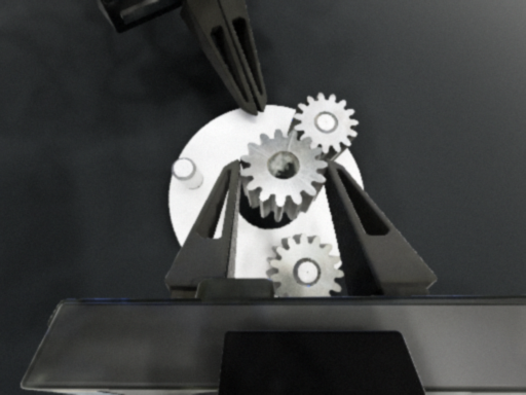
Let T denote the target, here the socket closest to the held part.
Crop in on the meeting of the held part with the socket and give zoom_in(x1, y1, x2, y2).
zoom_in(190, 120, 360, 290)
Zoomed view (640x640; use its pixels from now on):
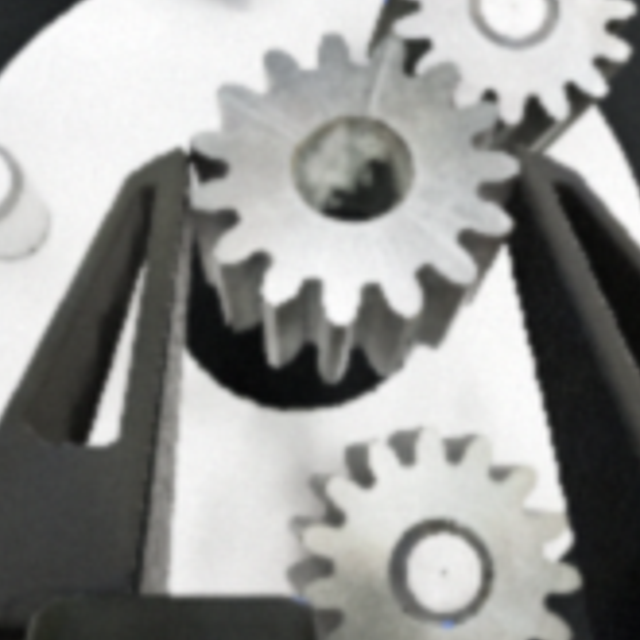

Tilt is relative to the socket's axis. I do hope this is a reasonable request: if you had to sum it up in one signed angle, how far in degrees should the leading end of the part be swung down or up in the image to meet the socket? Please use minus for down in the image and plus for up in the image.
+10°

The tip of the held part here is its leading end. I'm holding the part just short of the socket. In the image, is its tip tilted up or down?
Down

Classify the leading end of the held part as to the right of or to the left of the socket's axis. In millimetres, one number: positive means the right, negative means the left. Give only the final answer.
4.1

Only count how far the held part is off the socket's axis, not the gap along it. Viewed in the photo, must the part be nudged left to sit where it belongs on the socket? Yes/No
Yes

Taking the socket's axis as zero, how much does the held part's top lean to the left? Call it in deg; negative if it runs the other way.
5

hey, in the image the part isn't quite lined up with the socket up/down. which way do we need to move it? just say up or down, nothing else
up

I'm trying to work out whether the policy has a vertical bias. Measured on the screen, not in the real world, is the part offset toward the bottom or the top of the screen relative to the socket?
Bottom
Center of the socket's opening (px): [299, 274]
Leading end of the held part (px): [341, 251]
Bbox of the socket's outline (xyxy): [164, 145, 433, 409]
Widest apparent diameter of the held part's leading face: 272 px
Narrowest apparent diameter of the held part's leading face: 247 px
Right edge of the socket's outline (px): [433, 275]
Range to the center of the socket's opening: 15.8 cm
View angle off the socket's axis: 14°
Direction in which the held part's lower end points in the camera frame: [0.02, 0.36, 0.93]
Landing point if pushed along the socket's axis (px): [322, 285]
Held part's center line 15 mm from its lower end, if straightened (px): [356, 224]
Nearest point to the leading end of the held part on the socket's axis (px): [314, 237]
